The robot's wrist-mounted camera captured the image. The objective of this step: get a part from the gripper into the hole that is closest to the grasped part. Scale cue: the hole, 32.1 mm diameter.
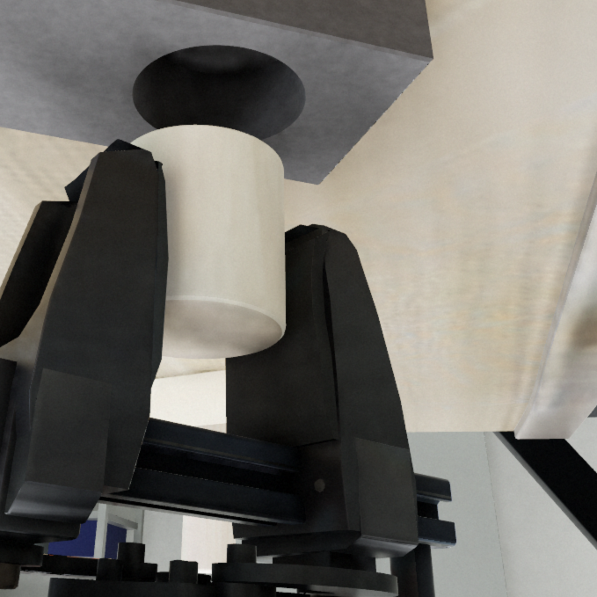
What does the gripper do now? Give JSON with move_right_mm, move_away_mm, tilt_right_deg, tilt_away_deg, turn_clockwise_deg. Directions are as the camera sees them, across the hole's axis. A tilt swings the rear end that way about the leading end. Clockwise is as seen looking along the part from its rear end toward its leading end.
{"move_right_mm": 2.7, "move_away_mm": -1.5, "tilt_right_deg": 0, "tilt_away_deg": 0, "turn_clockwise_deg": 0}
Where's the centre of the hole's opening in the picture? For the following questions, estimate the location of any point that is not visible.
(218, 100)
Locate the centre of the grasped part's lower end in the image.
(200, 169)
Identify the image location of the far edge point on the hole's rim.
(216, 145)
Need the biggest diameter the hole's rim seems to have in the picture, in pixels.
173 px
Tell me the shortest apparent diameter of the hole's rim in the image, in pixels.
100 px
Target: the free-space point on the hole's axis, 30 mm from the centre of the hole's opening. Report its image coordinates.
(213, 248)
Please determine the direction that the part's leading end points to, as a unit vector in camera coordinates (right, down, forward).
[0.05, -0.85, 0.52]
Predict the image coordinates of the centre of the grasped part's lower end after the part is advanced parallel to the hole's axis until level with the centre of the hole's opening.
(203, 104)
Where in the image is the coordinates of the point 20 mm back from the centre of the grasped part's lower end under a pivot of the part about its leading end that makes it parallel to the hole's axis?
(196, 274)
